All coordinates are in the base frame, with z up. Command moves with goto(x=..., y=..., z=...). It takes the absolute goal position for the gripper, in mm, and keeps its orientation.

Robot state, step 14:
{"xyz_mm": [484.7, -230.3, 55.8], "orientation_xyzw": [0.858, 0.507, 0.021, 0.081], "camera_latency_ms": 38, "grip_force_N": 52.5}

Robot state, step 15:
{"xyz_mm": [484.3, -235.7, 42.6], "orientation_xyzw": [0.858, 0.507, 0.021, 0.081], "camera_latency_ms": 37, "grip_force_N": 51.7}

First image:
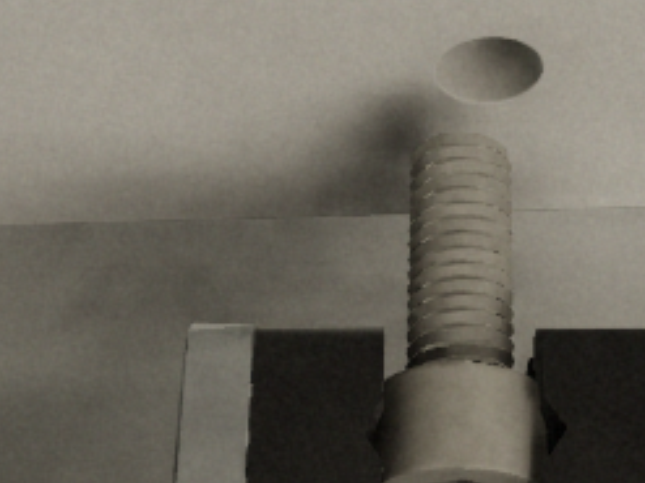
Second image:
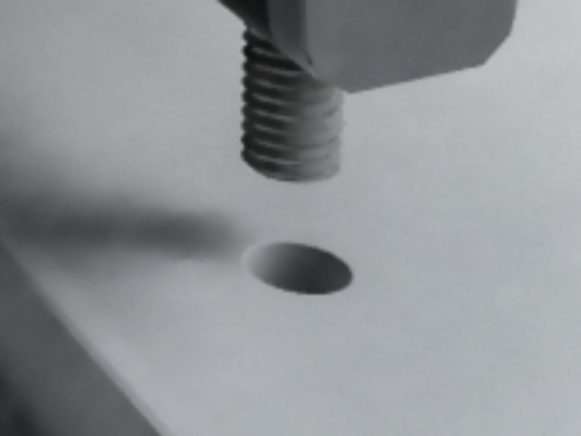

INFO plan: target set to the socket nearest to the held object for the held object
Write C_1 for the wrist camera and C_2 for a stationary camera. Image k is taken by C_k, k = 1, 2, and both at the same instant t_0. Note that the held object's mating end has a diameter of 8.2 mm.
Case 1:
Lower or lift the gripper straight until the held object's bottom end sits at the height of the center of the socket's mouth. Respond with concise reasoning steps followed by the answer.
Now at [484.3, -235.7, 42.6]
Move by [0.0, 0.0, -8.5]
x: 484.3 + 0.0 = 484.3
y: -235.7 + 0.0 = -235.7
z: 42.6 - 8.5 = 34.1
Final answer: goto(x=484.3, y=-235.7, z=34.1)
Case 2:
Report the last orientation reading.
[0.858, 0.507, 0.021, 0.081]
